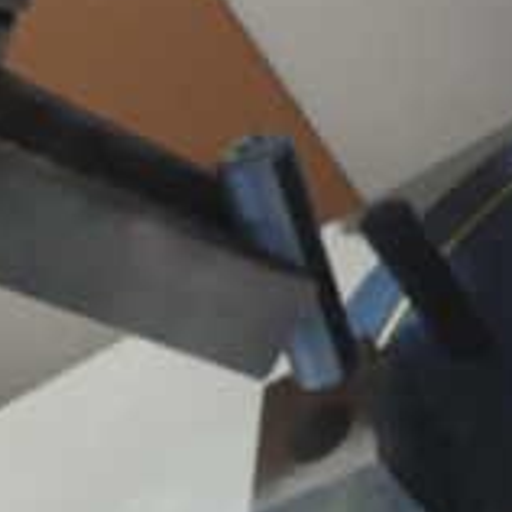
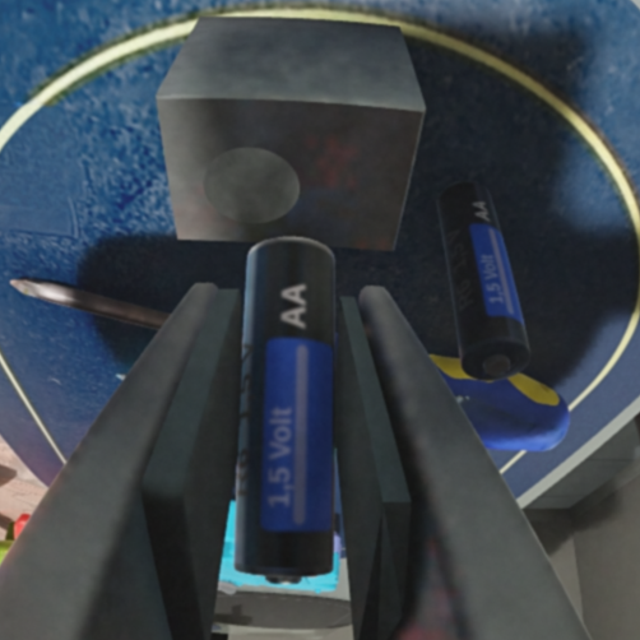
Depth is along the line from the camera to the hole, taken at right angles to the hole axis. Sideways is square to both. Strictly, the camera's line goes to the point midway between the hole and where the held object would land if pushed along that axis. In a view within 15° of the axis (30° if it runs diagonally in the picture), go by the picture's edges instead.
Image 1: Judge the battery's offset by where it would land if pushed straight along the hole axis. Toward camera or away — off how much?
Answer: 3 mm away from the camera.

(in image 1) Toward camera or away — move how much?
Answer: 3 mm toward the camera.

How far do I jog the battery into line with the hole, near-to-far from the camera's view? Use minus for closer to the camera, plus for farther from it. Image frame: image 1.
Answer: -3 mm

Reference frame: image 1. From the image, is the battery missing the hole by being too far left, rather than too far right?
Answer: No

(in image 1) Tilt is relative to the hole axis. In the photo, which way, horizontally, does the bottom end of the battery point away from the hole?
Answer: Left

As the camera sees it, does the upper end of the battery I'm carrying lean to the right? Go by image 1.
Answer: Yes

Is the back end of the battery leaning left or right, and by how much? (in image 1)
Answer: Right, 17°
